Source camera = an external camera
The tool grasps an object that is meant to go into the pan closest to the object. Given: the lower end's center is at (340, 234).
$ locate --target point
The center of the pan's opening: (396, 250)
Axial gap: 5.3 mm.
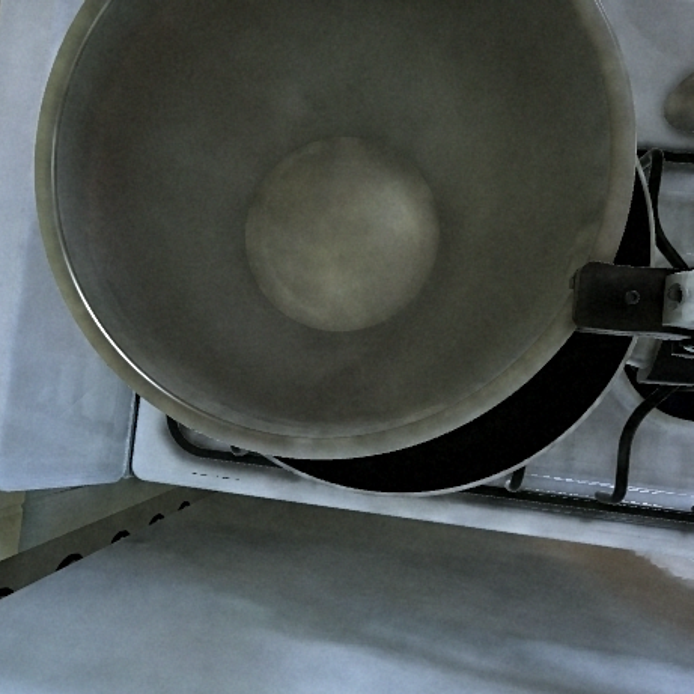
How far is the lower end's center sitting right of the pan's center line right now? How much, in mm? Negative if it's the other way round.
-30
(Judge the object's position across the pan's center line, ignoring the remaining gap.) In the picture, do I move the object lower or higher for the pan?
Move it lower in the picture.
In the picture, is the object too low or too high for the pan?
It's too high in the picture.
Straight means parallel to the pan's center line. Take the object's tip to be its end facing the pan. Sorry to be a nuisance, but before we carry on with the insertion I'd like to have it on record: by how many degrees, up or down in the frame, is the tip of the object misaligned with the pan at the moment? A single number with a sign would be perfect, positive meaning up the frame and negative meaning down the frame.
+2°
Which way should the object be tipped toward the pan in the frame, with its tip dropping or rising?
dropping
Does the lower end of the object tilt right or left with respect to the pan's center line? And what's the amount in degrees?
1° right
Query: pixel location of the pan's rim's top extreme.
(395, 13)
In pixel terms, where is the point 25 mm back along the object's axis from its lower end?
(336, 222)
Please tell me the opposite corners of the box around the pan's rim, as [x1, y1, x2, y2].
[162, 14, 649, 492]
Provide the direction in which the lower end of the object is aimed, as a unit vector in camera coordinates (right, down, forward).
[0.12, 0.01, 0.99]
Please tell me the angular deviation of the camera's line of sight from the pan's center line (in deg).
14
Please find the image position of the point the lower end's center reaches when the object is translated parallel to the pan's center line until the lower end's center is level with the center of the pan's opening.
(341, 237)
